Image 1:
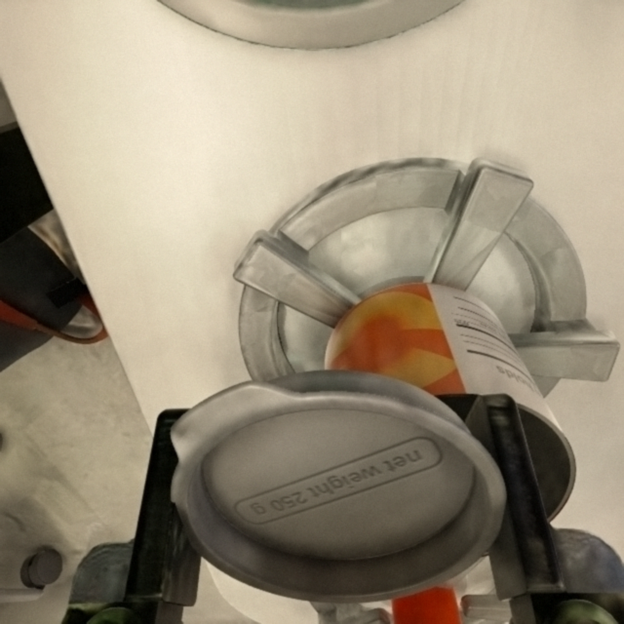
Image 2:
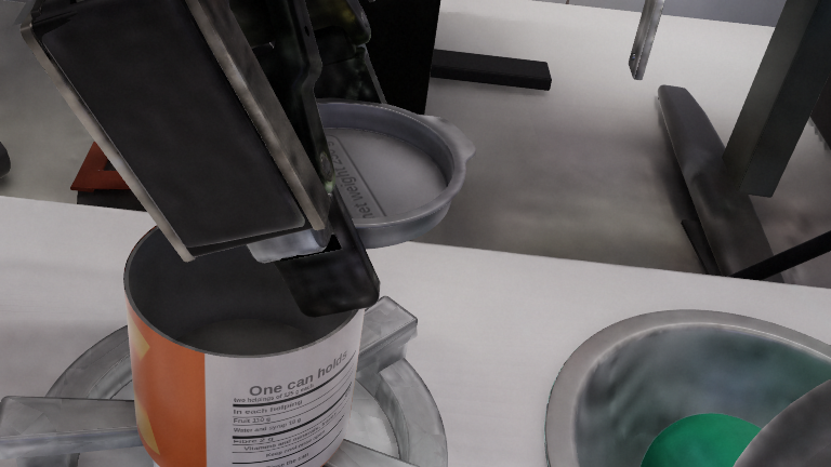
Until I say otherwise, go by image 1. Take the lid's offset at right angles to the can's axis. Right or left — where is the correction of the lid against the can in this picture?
Right
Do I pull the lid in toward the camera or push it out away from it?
Push it out away from the camera, 24 mm.
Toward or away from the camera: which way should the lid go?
Away from the camera
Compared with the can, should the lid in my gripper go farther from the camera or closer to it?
It should go farther from the camera.
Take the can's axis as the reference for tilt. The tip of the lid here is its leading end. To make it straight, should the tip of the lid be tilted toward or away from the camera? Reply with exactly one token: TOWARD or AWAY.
AWAY
